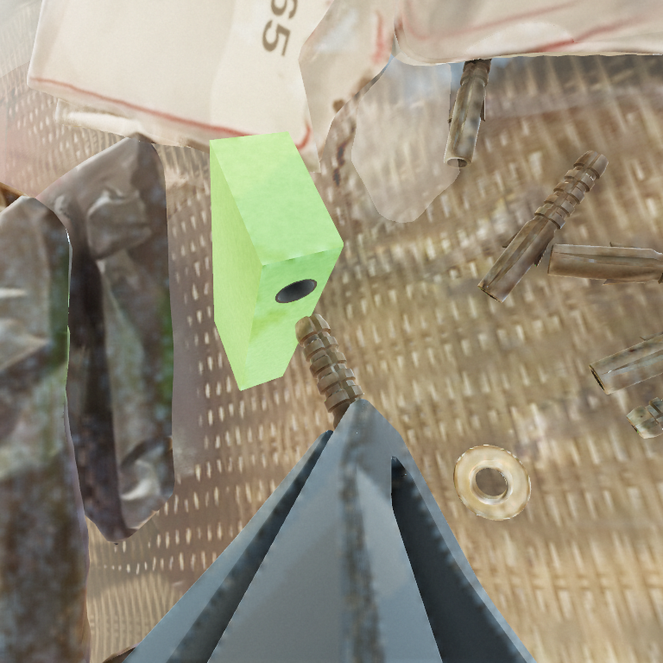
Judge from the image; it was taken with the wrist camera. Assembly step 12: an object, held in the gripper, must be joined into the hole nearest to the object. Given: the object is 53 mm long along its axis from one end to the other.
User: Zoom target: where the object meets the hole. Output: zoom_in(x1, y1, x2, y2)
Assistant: zoom_in(200, 250, 400, 450)
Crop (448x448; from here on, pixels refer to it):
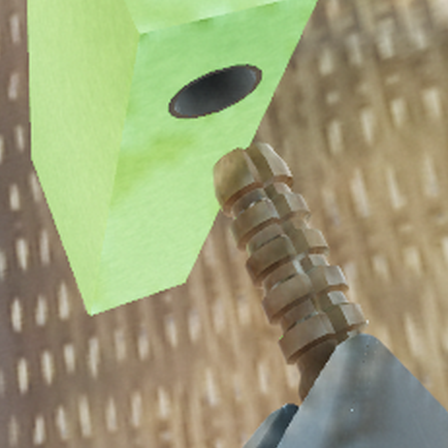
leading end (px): [240, 158]
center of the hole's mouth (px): [215, 92]
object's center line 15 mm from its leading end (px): [294, 272]
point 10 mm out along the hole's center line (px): [249, 169]
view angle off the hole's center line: 67°
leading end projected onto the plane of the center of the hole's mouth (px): [216, 103]
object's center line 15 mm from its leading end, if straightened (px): [292, 277]
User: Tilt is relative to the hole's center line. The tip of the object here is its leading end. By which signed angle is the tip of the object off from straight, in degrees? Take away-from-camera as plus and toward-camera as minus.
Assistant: +6°
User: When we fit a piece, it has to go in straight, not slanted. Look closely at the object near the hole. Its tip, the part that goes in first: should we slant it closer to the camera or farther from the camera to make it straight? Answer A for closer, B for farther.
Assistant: A
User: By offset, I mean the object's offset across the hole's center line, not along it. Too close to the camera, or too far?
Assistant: Too far.
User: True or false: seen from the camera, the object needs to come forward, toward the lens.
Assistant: True
